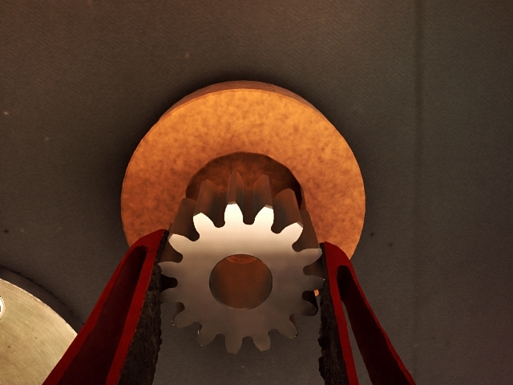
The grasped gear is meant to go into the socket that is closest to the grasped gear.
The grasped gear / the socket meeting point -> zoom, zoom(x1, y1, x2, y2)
zoom(70, 70, 350, 350)
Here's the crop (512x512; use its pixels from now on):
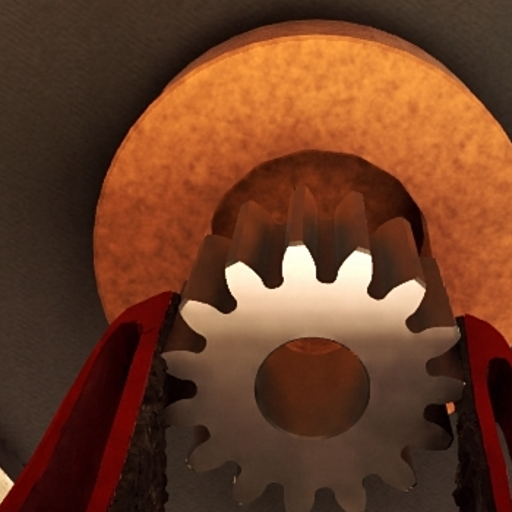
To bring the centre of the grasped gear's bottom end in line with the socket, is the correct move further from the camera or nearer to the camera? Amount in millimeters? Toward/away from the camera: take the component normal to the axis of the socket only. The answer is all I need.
Further, 3.4 mm
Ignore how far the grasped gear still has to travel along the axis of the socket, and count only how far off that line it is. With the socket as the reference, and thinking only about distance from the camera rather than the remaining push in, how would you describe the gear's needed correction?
Further from the camera
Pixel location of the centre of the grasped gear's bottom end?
(314, 311)
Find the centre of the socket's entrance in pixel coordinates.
(318, 261)
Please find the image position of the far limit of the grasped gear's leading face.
(316, 427)
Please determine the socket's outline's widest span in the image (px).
229 px
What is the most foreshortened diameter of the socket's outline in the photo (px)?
214 px
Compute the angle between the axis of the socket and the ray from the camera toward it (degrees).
20 degrees
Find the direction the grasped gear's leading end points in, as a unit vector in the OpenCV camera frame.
[-0.02, -0.33, 0.94]
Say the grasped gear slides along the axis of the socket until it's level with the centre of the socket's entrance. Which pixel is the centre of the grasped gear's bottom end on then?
(313, 245)
